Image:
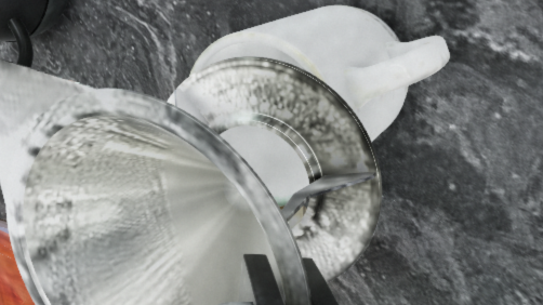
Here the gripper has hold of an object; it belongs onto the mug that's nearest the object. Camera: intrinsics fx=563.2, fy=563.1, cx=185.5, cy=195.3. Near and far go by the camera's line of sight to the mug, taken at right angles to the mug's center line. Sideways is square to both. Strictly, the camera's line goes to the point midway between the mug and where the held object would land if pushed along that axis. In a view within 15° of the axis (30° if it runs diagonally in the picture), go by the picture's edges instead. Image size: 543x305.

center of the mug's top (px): (254, 125)
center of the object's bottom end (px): (255, 180)
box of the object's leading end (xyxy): [154, 56, 381, 290]
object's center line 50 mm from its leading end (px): (193, 228)
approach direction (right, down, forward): [0.63, -0.41, 0.67]
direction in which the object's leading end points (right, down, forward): [0.52, -0.35, 0.78]
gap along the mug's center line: 23.6 mm
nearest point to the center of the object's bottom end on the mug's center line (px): (223, 143)
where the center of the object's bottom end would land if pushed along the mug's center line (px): (285, 159)
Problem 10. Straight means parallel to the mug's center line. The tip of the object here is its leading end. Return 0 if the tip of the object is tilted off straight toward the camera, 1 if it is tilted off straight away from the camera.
1
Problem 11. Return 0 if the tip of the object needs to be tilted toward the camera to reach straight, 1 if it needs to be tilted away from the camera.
0
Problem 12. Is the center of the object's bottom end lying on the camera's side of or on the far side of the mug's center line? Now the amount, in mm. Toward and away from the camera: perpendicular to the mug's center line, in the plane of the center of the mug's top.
camera's side, 3.8 mm
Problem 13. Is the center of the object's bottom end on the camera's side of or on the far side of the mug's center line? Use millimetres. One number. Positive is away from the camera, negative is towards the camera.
-3.8
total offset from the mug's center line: 20.7 mm
